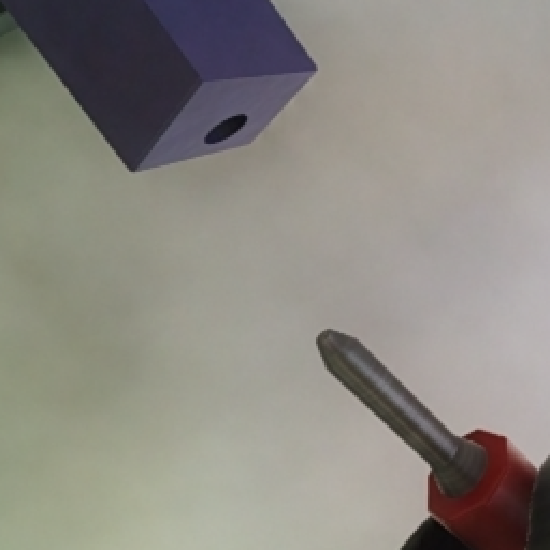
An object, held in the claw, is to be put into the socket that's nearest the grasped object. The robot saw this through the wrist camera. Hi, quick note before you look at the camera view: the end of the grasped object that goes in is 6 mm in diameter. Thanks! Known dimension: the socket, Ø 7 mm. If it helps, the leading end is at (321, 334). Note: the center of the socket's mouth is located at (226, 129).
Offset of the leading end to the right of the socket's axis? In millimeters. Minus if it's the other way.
-6.3
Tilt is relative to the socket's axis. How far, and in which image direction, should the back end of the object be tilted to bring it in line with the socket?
8° to the left
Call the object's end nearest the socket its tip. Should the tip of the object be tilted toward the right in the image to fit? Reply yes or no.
yes
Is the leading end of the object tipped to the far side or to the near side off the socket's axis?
near side
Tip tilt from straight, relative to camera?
16° toward the camera.
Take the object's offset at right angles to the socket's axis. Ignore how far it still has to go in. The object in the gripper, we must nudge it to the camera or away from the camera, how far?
Away from the camera, 4.2 mm.
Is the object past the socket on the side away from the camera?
No
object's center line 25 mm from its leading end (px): (432, 440)
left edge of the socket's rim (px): (204, 142)
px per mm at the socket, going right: 7.1
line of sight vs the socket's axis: 71°
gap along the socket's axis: 31.7 mm
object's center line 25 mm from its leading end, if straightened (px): (427, 476)
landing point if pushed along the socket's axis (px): (180, 145)
